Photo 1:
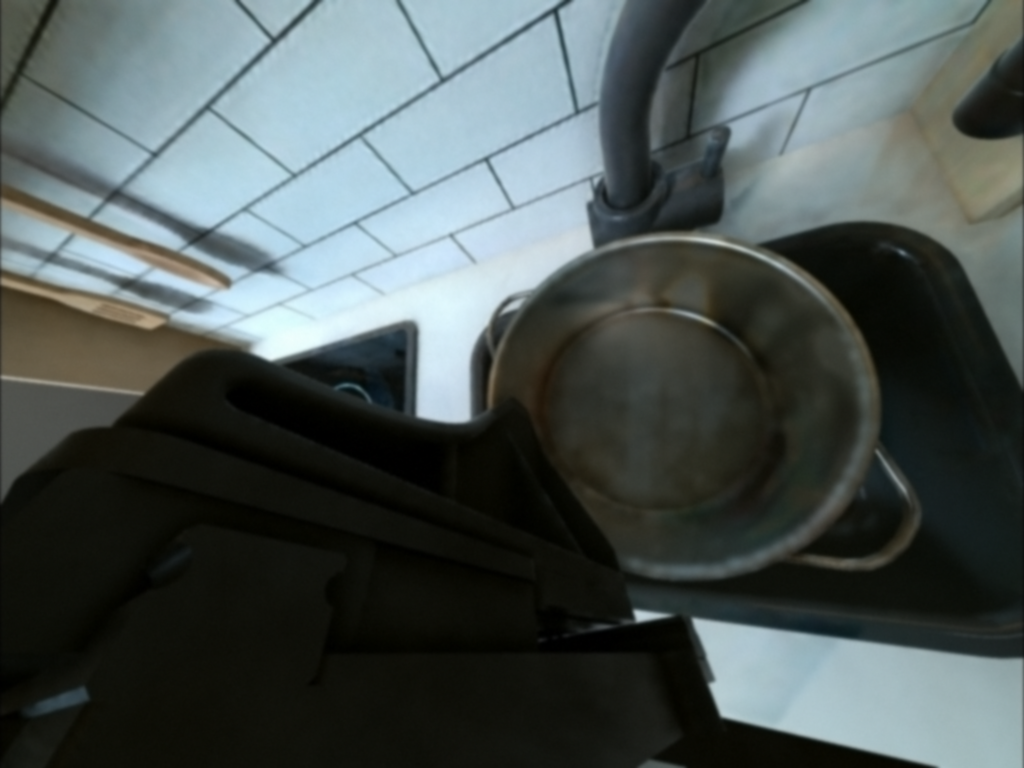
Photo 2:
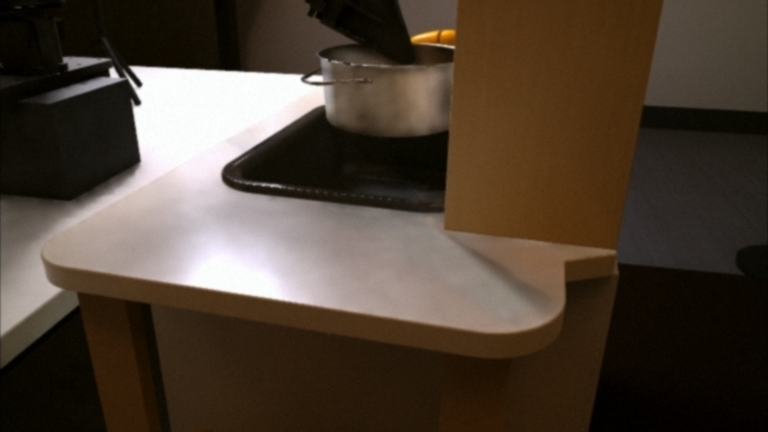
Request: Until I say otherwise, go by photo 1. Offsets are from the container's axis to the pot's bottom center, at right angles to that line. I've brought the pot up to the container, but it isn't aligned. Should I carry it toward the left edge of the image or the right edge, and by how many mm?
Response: The right edge, 11.2 mm

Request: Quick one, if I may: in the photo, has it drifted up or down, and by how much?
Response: Up, 7.3 mm
